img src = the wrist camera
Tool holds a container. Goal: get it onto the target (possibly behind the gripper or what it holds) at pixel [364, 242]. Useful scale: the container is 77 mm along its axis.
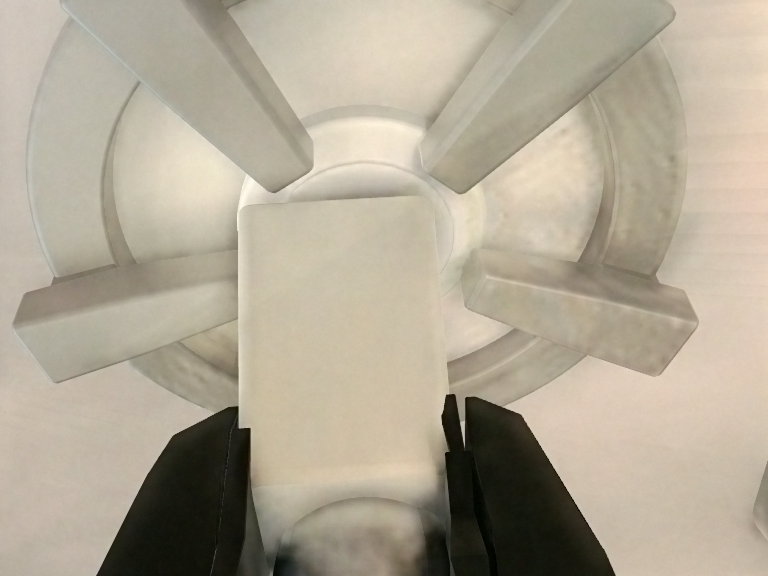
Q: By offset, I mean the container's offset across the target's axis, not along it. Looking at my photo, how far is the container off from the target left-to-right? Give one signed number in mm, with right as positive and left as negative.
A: -5 mm
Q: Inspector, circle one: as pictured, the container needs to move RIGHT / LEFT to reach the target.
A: Right
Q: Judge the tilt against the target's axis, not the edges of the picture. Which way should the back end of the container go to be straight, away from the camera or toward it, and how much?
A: Toward the camera, 4 degrees.
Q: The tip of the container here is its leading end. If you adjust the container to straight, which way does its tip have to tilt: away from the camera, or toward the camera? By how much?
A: Away from the camera, 4 degrees
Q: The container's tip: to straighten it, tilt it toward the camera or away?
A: Away, by 4°.
